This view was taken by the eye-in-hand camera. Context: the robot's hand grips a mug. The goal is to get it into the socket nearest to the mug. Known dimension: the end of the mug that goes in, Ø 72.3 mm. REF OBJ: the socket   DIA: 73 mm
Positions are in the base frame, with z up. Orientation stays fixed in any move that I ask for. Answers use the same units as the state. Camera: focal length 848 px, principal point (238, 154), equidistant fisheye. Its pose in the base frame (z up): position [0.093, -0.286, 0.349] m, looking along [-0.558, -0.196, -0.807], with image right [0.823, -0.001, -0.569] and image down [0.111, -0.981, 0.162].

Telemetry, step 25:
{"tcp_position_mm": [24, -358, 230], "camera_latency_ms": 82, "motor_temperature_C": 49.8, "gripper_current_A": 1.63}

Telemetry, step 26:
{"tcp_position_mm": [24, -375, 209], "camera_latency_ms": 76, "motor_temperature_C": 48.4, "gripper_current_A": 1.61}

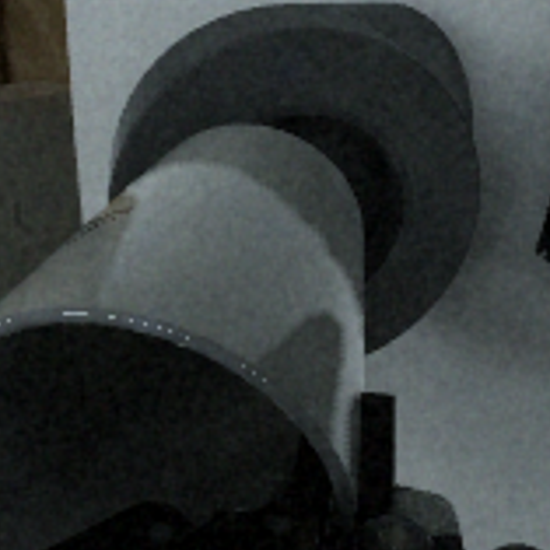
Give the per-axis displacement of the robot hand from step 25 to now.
[0, -17, -21]
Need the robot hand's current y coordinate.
-375 mm
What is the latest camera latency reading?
76 ms
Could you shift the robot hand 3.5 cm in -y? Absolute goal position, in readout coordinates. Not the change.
[24, -410, 209]
